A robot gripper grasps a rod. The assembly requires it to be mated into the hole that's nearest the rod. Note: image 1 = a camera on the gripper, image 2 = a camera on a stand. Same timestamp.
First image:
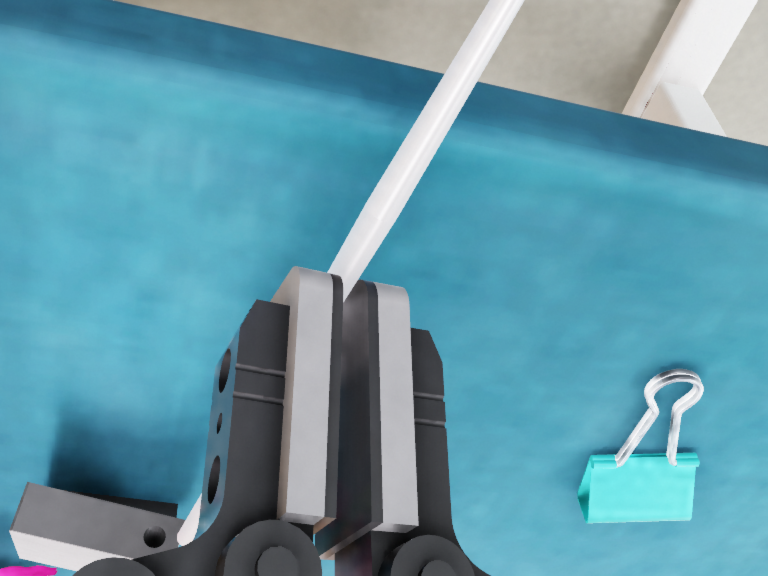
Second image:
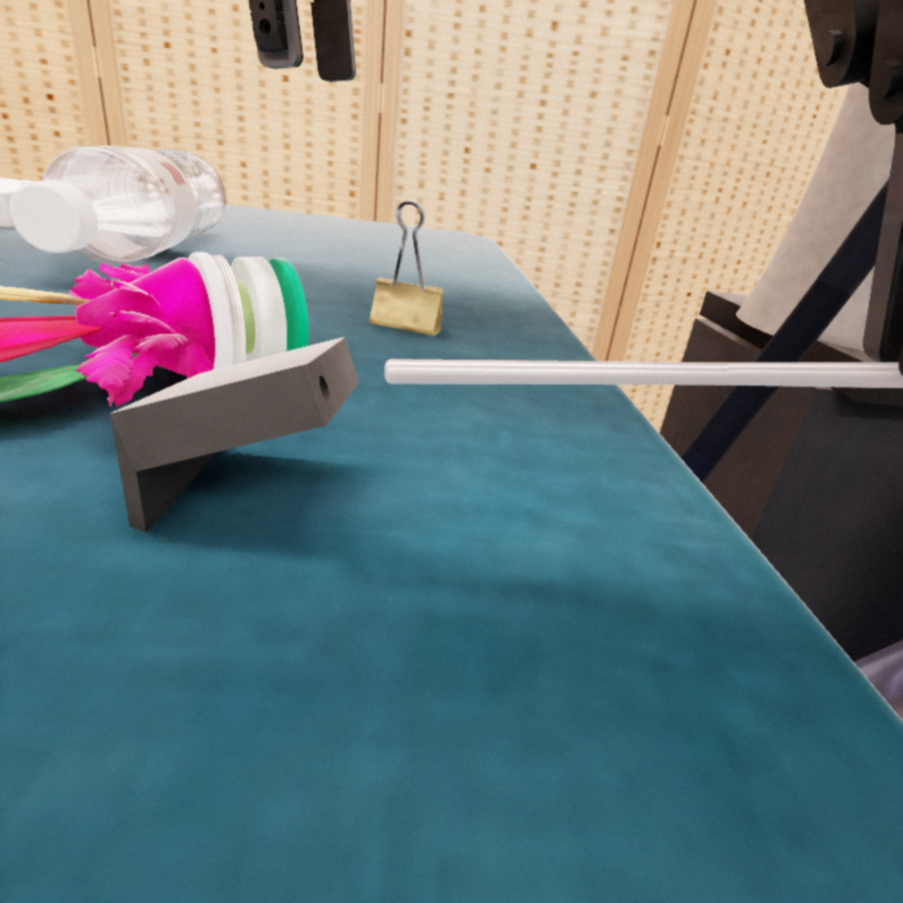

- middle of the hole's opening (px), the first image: (154, 536)
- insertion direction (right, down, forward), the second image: [-0.97, 0.23, 0.08]
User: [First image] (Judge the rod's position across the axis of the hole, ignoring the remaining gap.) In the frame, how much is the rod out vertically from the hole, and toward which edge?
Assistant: 3 mm, toward the bottom edge
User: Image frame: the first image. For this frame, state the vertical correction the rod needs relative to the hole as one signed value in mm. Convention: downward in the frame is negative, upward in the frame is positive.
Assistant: +3 mm
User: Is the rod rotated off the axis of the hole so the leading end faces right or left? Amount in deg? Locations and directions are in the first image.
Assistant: 7.0° left
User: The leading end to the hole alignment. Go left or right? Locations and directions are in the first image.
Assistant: left
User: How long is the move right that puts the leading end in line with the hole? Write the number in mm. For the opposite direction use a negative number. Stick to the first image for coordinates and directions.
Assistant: -6
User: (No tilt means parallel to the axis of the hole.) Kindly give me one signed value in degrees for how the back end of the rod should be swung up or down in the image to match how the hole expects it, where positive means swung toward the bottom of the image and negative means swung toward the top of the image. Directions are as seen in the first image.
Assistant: +12.2°
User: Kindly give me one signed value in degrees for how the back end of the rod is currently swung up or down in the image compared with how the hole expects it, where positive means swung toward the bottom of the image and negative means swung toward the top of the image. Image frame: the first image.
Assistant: -12.2°
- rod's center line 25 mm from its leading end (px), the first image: (213, 492)
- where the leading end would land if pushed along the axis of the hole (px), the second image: (314, 389)
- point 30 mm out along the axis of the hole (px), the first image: (163, 510)
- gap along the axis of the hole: 14 mm
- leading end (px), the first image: (185, 538)
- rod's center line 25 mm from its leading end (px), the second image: (525, 372)
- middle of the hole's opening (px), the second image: (324, 389)
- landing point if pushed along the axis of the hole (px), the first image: (180, 549)
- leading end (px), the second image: (386, 371)
